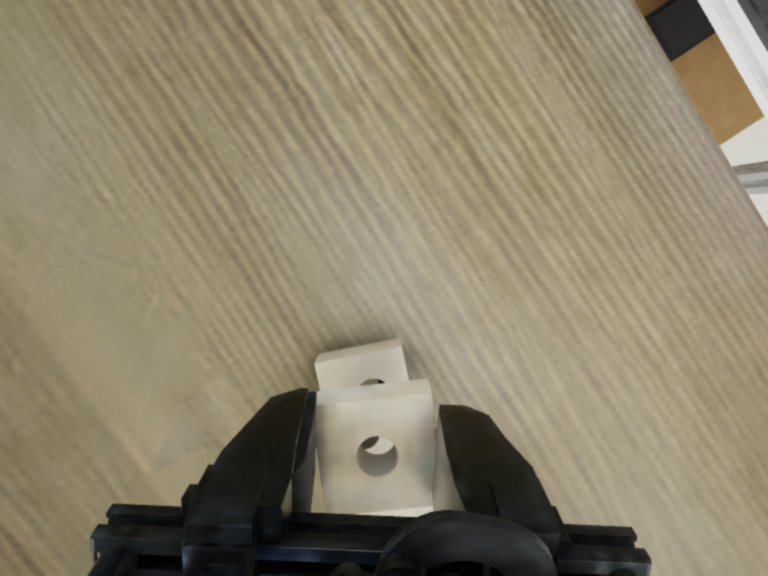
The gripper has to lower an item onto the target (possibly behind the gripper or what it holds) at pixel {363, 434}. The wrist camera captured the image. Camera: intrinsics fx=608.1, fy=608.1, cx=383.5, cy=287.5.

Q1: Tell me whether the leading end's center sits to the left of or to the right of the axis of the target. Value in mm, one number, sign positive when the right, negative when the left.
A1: 4
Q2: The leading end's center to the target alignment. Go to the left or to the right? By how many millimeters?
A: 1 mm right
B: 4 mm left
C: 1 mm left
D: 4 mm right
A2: B
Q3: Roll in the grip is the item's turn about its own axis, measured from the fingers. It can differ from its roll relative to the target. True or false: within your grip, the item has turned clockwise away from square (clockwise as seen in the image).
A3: False
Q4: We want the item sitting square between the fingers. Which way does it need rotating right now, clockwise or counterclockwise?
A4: It needs rotating clockwise, by 9°.
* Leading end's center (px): (377, 435)
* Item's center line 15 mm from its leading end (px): (377, 456)
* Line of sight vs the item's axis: 20°
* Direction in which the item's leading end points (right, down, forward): [-0.01, -0.10, 0.99]
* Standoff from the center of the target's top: 1 mm
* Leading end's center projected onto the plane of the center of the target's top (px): (377, 434)
